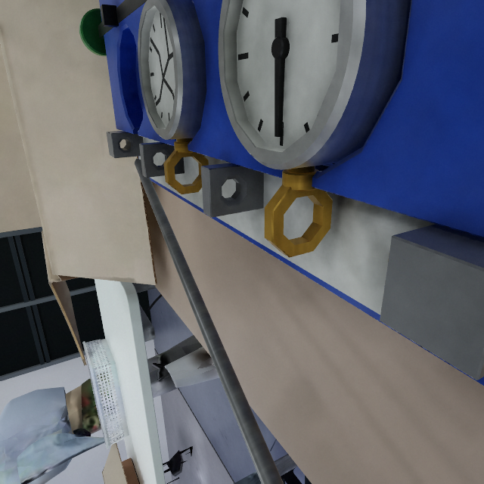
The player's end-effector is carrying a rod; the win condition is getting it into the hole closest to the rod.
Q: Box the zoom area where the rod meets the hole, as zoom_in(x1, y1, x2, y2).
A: zoom_in(90, 100, 190, 200)
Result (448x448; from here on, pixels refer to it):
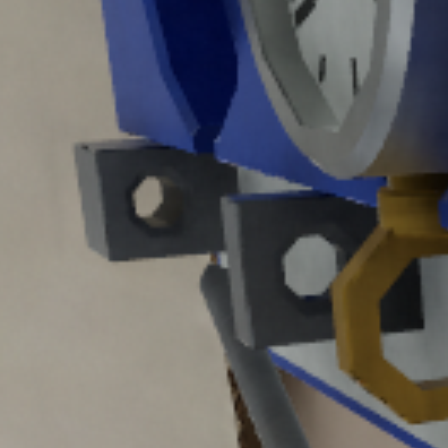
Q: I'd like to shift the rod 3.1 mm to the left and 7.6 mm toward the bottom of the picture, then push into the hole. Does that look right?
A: No. That move goes the wrong way. Swing the rod's tail end 5° to the right and 17° toward the top of the picture, pivoting on its leading end. Move the rod 3.1 mm to the left and 7.6 mm toward the top of the picture. Then slide it straight in.
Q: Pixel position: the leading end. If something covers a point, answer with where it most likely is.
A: [212, 268]
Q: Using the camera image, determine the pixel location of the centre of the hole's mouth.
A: [161, 202]
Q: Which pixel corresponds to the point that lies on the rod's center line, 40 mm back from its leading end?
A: [272, 413]
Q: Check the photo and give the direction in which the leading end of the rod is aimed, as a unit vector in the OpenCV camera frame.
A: [-0.38, -0.59, 0.71]
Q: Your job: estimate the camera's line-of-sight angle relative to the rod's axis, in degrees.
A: 26°
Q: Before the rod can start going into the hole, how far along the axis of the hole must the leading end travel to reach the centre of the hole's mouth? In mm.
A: Unclear from nearly end-on: probably 8 to 34 mm. A look from the side would help.
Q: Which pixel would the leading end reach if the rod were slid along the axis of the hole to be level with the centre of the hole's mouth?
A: [189, 257]
